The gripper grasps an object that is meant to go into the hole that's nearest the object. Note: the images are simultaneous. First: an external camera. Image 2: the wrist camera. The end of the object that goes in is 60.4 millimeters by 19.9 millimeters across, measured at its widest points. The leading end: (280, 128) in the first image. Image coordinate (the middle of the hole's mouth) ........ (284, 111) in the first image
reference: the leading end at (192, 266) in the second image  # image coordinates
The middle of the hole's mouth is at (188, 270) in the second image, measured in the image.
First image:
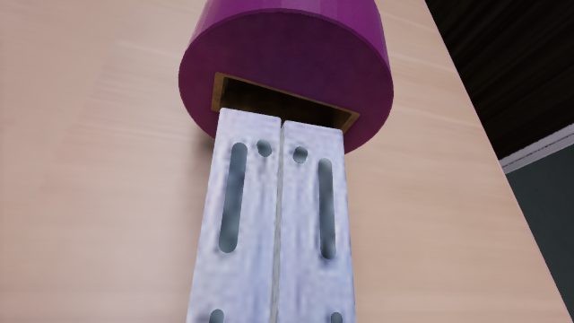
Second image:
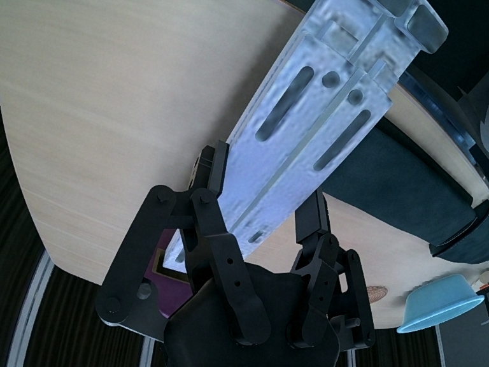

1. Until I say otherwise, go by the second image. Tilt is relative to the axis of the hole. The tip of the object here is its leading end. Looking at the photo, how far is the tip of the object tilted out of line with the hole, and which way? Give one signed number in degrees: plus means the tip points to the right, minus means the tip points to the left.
4°

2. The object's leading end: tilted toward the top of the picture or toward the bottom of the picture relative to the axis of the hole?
down

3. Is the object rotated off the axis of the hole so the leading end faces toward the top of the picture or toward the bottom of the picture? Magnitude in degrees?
down, 4°
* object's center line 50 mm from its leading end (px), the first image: (276, 227)
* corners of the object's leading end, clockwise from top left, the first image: (221, 105), (343, 129), (326, 147), (218, 127)
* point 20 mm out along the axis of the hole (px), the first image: (281, 143)
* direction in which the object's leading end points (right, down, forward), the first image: [0.03, -0.90, 0.44]
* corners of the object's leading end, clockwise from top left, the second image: (165, 249), (220, 265), (219, 282), (162, 266)
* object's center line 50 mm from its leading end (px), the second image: (211, 243)
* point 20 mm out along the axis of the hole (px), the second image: (195, 264)
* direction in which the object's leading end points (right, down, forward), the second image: [-0.47, 0.64, 0.60]
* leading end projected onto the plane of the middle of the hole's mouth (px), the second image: (189, 269)
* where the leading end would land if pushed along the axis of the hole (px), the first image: (282, 113)

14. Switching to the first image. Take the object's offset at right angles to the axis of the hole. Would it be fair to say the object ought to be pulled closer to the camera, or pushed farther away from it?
pulled

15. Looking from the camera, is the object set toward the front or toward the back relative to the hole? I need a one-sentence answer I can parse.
It is set toward the back.
